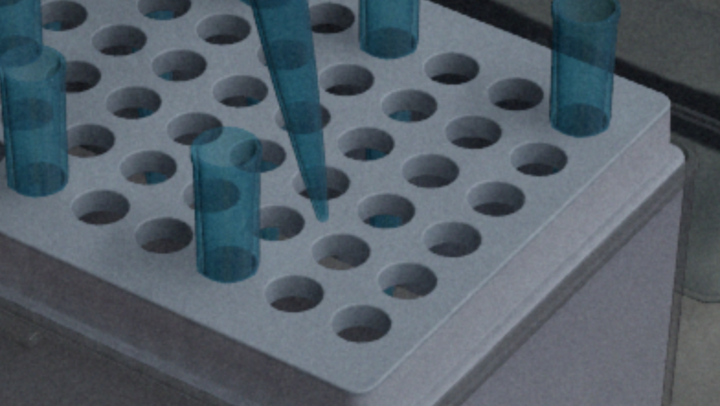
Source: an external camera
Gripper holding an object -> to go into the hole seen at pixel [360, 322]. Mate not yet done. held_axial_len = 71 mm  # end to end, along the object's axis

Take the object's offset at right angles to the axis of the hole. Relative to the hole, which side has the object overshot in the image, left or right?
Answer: Left

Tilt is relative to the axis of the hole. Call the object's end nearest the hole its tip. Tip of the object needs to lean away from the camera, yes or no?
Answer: No

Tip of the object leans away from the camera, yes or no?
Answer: Yes

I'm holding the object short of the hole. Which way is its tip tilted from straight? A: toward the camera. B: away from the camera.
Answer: B

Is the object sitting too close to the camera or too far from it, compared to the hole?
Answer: Too far

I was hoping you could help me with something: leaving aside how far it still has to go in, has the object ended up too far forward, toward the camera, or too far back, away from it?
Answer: back

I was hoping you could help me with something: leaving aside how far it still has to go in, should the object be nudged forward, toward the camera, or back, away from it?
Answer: forward

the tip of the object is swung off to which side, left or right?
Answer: right
